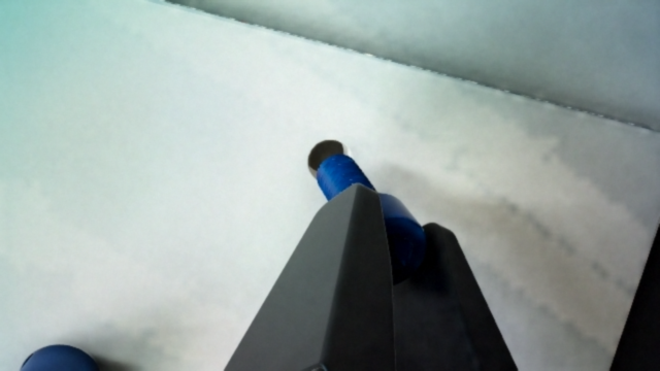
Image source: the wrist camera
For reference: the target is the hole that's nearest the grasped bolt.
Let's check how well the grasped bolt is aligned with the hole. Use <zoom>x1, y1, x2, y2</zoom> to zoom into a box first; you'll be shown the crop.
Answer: <zoom>280, 120, 390, 230</zoom>
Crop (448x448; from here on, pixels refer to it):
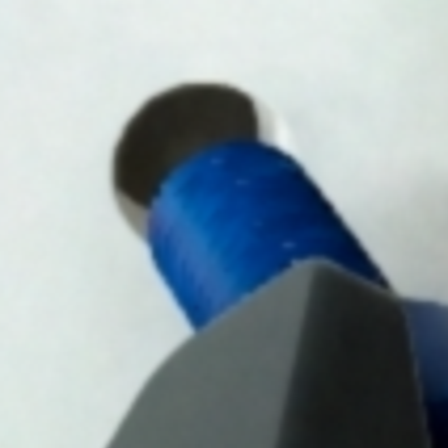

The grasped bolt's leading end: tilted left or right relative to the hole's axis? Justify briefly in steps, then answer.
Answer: Leading end at (228, 216)
10 mm back along its center line: (293, 313)
If it were straight, that would be at (254, 254)
The difference has a component of 40.7 px right
At about 23.33 px/mm, that's 40.7 / 23.33 = 1.7 mm
Its back end leans asin(1.7 / 10) = 10° that way, so its leading end points left
So: Left

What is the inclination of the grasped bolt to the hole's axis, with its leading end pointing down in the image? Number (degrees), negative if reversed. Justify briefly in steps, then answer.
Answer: Leading end at (228, 216)
10 mm back along its center line: (293, 313)
If it were straight, that would be at (254, 254)
The difference has a component of 62.3 px down in the image
At about 22.86 px/mm, that's 62.3 / 22.86 = 2.7 mm
Its back end leans asin(2.7 / 10) = 16° that way, so its leading end points up in the image
So: -16
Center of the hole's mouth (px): (204, 172)
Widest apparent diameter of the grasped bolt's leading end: 178 px
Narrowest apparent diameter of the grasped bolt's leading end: 152 px
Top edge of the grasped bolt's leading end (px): (235, 134)
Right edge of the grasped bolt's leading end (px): (313, 207)
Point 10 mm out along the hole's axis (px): (227, 203)
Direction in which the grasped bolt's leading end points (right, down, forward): [-0.27, -0.44, 0.86]

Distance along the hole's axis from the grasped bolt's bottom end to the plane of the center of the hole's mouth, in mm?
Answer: Hard to tell from nearly end-on: roughly 4 to 19 mm. A side view would settle it.
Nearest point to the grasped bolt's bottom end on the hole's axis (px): (229, 207)
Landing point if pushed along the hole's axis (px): (203, 180)
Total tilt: 19 degrees
